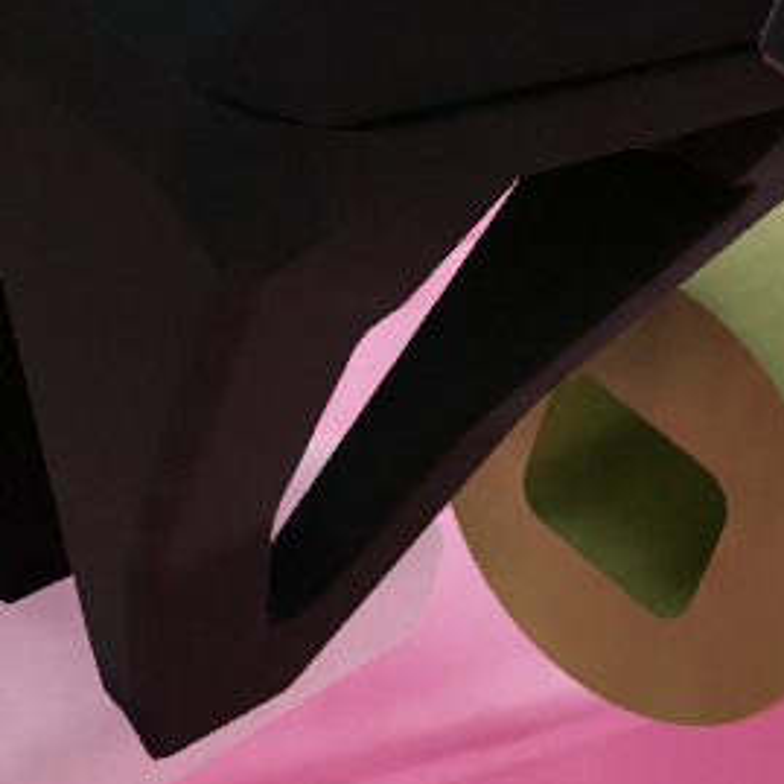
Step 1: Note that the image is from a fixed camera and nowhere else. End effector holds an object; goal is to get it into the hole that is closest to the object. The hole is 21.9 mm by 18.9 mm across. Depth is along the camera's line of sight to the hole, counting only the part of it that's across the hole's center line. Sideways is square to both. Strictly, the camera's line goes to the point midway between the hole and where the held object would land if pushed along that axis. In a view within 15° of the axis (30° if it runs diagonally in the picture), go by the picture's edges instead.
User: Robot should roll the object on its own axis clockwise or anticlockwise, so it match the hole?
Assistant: clockwise

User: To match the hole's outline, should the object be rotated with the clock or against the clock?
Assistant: with

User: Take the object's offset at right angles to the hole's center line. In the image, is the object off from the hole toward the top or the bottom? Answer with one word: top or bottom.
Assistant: top

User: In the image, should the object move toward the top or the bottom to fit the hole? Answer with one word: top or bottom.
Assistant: bottom

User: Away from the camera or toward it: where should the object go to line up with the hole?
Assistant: Toward it

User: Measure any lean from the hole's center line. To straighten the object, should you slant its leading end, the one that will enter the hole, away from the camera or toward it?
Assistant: toward
